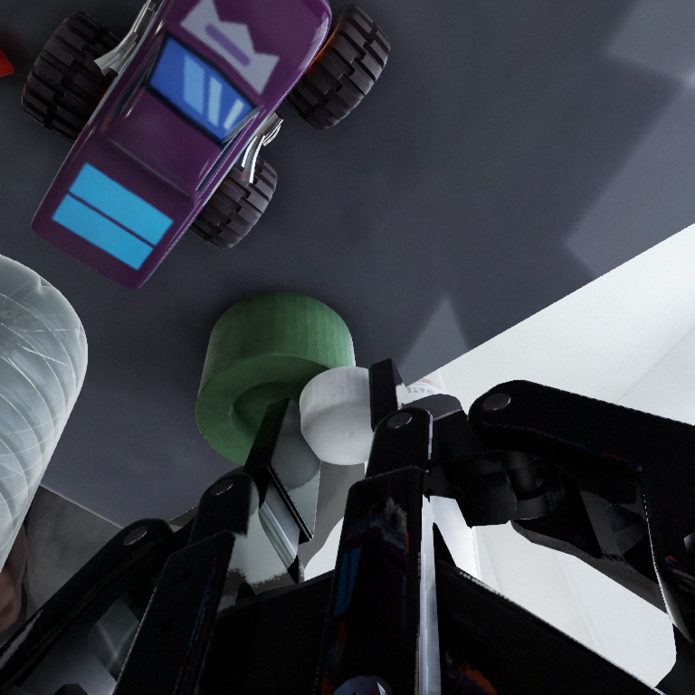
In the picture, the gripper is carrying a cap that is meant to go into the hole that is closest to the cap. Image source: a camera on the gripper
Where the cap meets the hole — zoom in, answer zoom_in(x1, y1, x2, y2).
zoom_in(200, 230, 540, 570)
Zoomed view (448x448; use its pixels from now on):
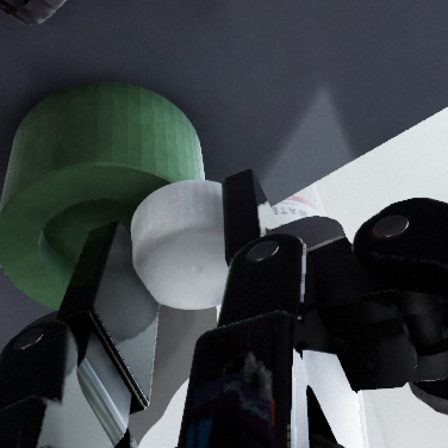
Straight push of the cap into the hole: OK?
No. Shift the cap 20 mm left and 8 mm to the far side. Then slide it straight in.
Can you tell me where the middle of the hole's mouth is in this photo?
(104, 248)
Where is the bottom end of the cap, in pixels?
(192, 227)
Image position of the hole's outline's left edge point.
(38, 251)
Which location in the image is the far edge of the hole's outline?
(108, 292)
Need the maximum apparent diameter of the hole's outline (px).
131 px
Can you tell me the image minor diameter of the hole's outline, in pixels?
93 px
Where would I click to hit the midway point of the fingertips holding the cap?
(189, 236)
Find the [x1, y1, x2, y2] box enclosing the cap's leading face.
[130, 179, 253, 270]
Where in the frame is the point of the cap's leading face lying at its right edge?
(253, 224)
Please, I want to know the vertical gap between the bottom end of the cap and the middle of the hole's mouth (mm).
2 mm
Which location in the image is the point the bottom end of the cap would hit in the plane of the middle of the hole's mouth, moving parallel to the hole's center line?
(191, 221)
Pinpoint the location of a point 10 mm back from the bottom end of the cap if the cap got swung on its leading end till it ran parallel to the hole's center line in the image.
(196, 260)
